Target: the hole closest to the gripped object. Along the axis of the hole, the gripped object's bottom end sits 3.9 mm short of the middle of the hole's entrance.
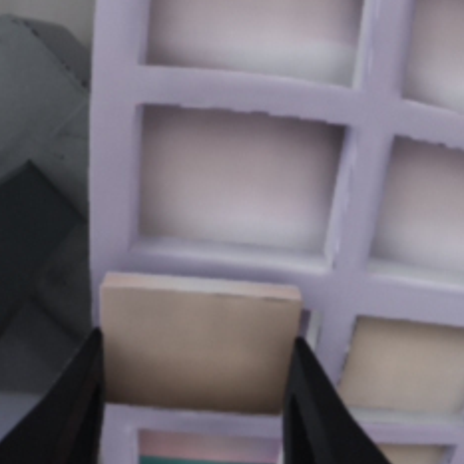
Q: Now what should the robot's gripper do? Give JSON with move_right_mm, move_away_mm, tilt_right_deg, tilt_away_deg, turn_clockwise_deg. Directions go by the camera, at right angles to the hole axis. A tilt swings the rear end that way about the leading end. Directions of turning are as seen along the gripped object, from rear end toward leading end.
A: {"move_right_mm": 7.1, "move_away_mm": 10.7, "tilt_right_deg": 0, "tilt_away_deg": 3, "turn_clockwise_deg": 0}

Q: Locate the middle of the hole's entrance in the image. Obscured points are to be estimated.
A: [220, 362]

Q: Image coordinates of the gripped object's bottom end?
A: [197, 338]

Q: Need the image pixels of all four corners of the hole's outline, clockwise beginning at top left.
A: [128, 294], [324, 311], [298, 418], [130, 406]

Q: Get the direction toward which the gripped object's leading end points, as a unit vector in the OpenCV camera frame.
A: [-0.01, -0.51, 0.86]

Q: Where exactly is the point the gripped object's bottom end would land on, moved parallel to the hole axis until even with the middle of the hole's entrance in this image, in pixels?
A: [198, 331]

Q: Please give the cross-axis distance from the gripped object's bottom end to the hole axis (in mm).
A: 12.8 mm
